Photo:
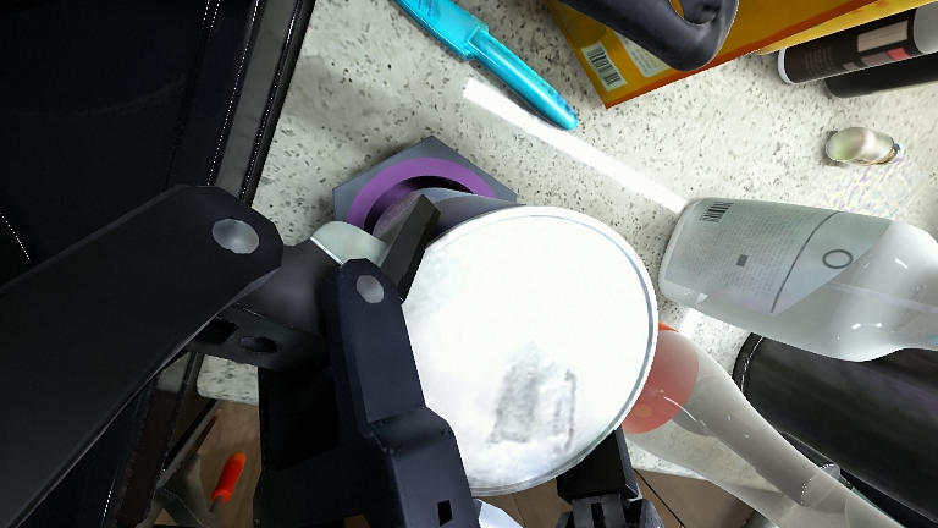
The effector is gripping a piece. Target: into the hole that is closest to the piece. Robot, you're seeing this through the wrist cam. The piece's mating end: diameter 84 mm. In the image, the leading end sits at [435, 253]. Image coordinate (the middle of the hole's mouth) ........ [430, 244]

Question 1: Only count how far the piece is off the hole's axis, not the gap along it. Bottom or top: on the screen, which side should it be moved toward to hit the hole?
top
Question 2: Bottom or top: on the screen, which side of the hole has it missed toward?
bottom
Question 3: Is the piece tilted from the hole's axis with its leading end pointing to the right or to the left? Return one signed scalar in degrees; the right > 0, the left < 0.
-0.6
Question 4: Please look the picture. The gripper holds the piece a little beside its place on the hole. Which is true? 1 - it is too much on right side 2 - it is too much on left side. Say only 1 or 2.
1
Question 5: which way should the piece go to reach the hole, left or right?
left
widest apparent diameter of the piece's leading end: 128 px
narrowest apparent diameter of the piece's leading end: 123 px
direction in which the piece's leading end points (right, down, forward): [-0.26, -0.25, 0.93]
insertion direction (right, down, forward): [-0.25, -0.25, 0.93]
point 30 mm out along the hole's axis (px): [438, 254]
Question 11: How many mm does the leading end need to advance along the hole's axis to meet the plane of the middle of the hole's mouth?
Hard to tell when looking along the axis: about 0 to 13 mm. A look from the side would help.
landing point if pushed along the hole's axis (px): [434, 251]
